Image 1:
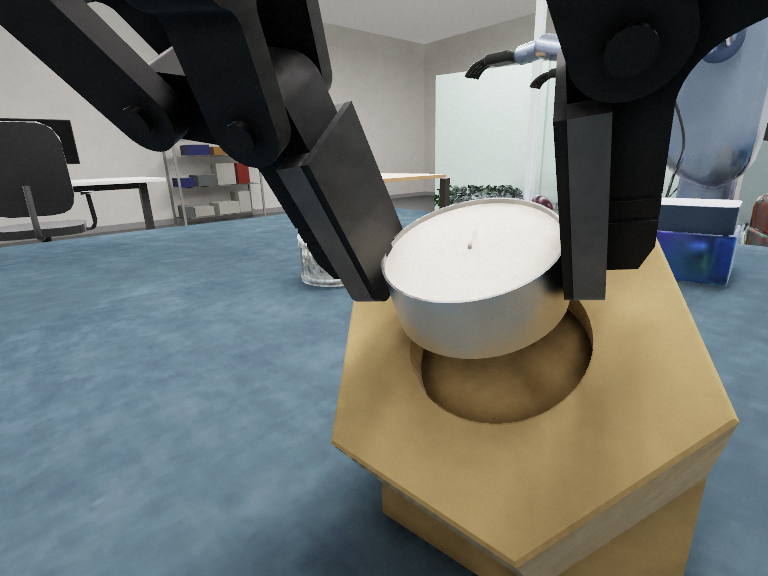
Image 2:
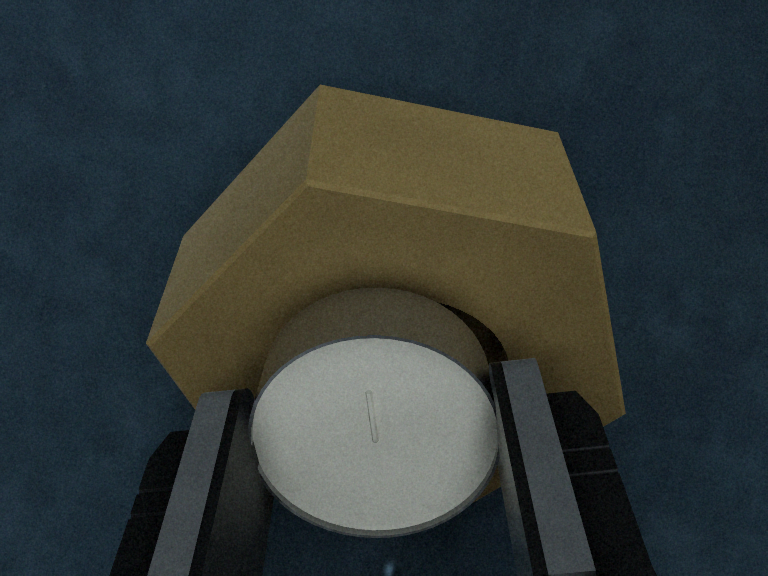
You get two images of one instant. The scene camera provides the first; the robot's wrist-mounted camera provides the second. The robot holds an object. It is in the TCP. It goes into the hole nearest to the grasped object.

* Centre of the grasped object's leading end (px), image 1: (479, 297)
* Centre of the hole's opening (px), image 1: (494, 336)
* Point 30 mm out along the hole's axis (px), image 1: (463, 248)
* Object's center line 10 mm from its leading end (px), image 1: (472, 262)
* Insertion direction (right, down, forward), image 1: [0.37, 0.61, 0.71]
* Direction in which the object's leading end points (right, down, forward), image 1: [0.29, 0.77, 0.57]
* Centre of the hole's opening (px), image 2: (397, 382)
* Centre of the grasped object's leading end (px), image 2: (376, 387)
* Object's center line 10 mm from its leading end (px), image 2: (375, 423)
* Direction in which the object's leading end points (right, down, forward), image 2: [0.01, -0.45, 0.89]
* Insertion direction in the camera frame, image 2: [0.00, -0.65, 0.76]
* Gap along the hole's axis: 6.5 mm
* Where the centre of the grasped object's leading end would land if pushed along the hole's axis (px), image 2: (376, 359)
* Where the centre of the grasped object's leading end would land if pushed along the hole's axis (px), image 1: (485, 313)
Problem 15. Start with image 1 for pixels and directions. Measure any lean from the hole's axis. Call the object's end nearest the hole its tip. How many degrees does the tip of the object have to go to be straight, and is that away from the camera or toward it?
12°, away from the camera
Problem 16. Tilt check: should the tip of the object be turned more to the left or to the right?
right
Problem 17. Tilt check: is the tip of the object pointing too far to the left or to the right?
left
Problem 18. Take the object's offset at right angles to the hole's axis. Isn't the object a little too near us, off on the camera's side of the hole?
No
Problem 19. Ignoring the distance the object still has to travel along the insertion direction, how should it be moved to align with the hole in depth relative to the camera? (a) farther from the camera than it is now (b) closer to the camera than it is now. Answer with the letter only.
b
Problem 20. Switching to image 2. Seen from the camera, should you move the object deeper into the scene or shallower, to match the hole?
Deeper
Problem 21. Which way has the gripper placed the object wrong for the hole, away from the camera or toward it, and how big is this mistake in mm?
Toward the camera, 6.0 mm.
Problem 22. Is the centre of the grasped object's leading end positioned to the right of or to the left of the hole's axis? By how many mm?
Left, 3.5 mm
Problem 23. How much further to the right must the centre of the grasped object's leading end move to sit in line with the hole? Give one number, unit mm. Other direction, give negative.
+3.5
